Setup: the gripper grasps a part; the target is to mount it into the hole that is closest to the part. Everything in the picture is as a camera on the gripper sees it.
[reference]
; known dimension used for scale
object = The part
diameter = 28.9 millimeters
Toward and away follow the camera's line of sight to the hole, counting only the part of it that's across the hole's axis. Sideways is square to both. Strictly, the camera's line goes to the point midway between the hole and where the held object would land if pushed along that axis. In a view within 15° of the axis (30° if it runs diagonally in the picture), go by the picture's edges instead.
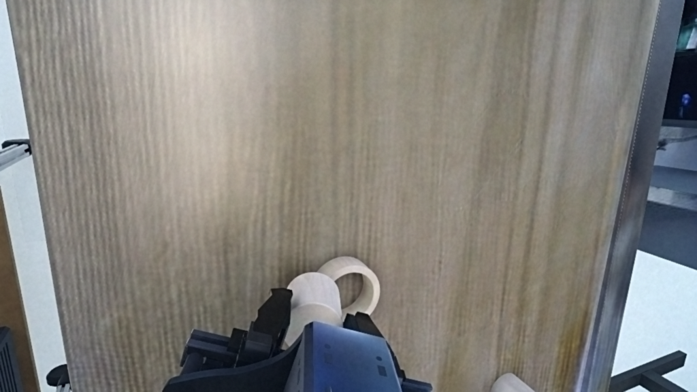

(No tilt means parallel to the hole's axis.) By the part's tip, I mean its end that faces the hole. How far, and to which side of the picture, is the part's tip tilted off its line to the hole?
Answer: 17° to the right
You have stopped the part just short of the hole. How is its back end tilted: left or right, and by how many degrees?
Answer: Left, 17°
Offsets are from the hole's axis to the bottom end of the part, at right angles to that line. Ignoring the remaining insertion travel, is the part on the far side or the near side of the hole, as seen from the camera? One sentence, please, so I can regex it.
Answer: It is on the near side.
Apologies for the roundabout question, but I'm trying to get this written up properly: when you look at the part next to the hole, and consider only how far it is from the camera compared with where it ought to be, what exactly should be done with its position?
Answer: Move it farther from the camera
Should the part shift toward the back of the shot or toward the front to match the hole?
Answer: Toward the back
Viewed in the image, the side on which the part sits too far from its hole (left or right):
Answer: Left
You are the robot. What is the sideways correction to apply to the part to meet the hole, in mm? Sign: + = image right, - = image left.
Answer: +16 mm
